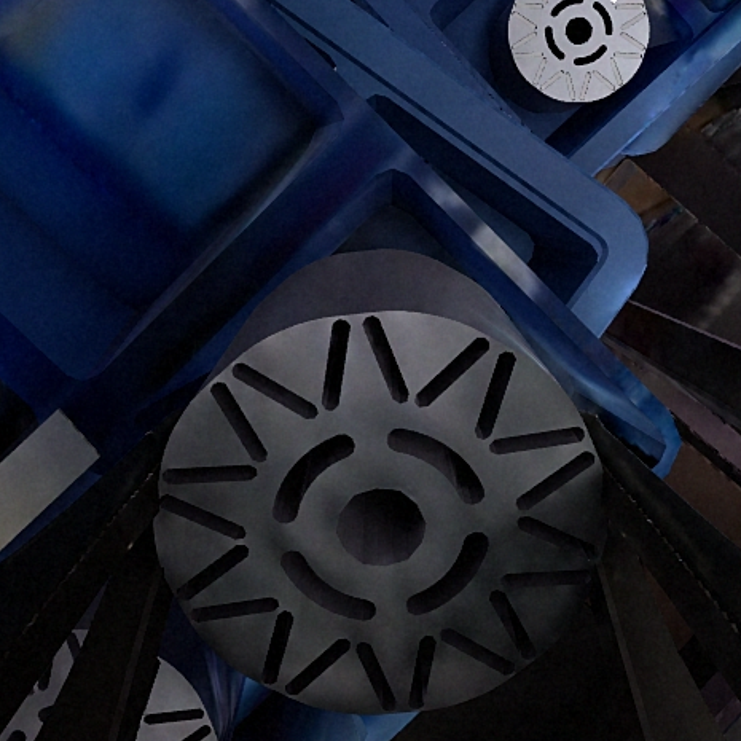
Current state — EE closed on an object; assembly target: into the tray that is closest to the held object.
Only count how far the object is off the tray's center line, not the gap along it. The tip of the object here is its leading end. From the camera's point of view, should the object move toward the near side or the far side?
Toward the far side.
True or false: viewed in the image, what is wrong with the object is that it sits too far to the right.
False
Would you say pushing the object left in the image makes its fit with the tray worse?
Yes
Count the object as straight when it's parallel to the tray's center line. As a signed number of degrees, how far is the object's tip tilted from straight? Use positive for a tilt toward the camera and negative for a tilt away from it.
+6°
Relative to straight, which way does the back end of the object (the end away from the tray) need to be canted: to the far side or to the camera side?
Camera side
